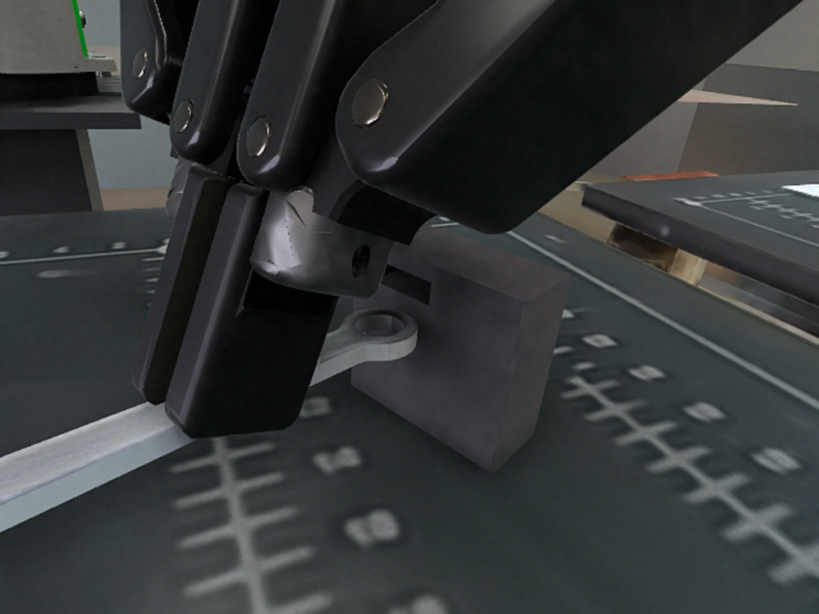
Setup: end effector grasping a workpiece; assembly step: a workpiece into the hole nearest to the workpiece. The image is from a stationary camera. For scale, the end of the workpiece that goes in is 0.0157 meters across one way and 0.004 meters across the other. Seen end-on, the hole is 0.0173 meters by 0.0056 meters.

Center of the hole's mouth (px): [400, 281]
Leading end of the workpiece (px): [406, 322]
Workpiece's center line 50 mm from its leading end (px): [191, 413]
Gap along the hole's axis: 1.8 mm
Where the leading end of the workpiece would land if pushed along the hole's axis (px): [411, 319]
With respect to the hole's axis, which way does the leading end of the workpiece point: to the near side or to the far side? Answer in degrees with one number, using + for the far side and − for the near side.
-3
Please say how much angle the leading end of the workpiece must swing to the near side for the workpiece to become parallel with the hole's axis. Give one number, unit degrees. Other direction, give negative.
-3
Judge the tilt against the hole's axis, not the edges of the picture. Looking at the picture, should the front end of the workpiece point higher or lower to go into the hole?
higher
